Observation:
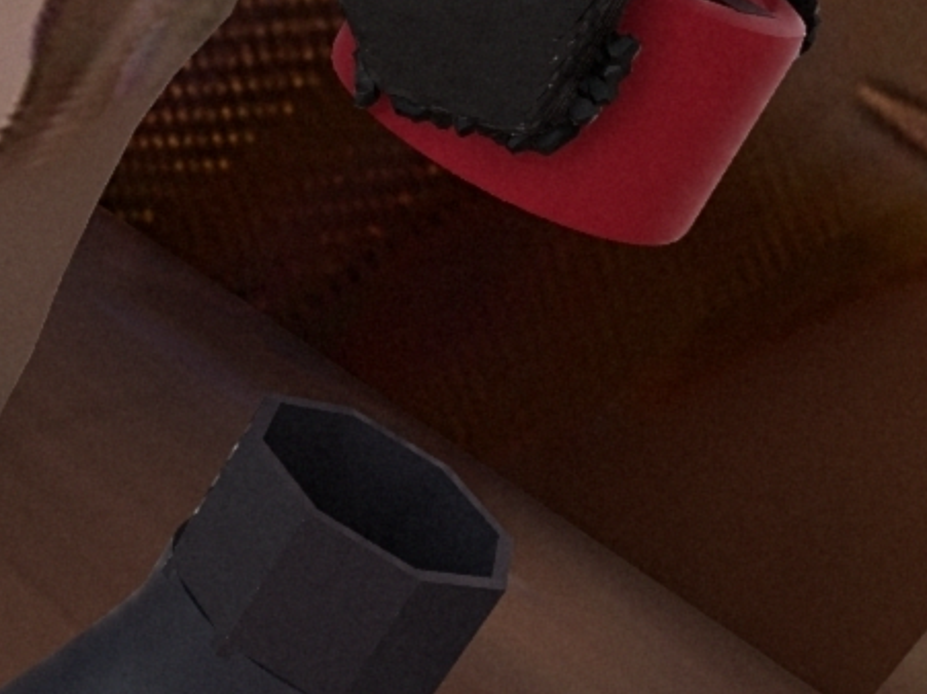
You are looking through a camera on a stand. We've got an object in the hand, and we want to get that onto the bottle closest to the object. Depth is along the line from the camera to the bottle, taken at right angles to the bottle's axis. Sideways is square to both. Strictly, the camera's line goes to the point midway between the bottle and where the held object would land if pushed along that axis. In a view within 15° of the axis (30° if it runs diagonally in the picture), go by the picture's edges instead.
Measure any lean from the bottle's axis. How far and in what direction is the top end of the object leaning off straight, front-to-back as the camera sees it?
4.2° toward the camera
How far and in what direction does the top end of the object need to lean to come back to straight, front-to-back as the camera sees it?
4.2° away from the camera
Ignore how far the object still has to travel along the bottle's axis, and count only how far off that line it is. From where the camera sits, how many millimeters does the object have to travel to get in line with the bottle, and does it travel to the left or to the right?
7 mm, to the right
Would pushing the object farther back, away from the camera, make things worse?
Yes
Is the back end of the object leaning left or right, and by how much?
Left, 2.7°
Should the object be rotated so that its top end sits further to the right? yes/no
yes
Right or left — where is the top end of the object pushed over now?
It is pushed over to the left.
